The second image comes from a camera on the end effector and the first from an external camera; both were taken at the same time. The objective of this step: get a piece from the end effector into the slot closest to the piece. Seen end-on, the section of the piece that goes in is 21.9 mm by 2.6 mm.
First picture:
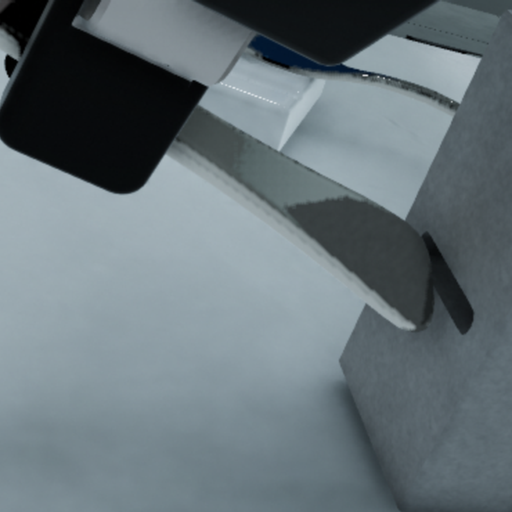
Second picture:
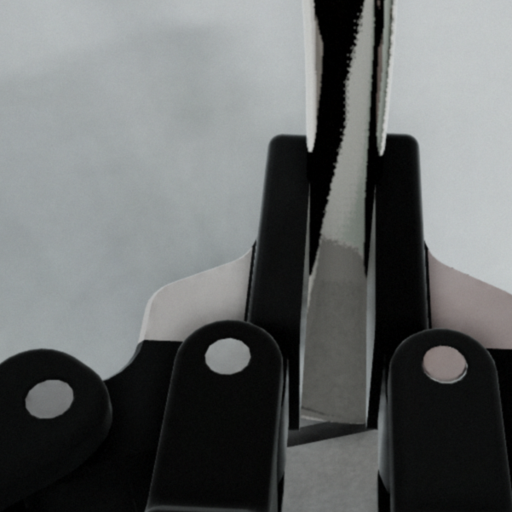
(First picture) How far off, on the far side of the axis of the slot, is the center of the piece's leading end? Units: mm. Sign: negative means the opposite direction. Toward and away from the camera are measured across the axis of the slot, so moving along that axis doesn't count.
-1.3

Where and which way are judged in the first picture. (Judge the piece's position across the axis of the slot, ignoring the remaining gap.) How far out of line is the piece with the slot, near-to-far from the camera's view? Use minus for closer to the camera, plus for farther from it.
-1.3 mm

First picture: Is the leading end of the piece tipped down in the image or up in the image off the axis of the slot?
Down

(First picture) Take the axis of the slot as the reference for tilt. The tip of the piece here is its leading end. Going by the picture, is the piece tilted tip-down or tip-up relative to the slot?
tip-down

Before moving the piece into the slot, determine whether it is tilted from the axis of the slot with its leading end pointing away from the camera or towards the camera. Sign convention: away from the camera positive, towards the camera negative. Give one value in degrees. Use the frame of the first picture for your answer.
6.0

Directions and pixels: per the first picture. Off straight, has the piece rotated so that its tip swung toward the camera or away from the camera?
Away from the camera

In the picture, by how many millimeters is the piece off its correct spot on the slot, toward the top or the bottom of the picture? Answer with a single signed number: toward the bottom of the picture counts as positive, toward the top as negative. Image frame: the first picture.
+1.9 mm

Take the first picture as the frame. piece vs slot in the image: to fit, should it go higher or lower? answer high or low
high

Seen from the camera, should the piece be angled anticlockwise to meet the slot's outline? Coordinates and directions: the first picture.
Yes

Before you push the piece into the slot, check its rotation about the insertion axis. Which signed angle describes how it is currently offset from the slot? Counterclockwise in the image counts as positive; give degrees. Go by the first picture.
-16.8°

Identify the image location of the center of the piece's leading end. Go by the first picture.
(430, 291)

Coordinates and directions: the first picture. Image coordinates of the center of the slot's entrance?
(443, 281)

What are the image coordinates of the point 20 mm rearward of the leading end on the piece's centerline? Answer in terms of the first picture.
(329, 229)

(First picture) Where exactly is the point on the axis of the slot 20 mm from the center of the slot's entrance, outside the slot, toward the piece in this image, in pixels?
(324, 260)

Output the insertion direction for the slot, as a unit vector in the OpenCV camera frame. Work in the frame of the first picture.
[0.96, 0.14, 0.25]

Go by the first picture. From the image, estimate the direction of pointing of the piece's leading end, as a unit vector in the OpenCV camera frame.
[0.82, 0.44, 0.35]

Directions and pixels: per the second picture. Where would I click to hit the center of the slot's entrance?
(336, 428)

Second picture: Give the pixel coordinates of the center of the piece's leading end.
(323, 417)

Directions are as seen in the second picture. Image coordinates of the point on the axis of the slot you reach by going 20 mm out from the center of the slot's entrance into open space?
(323, 351)

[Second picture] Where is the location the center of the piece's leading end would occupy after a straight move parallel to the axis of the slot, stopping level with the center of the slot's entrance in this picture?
(324, 427)

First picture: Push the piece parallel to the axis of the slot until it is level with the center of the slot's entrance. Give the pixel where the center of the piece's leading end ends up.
(445, 293)
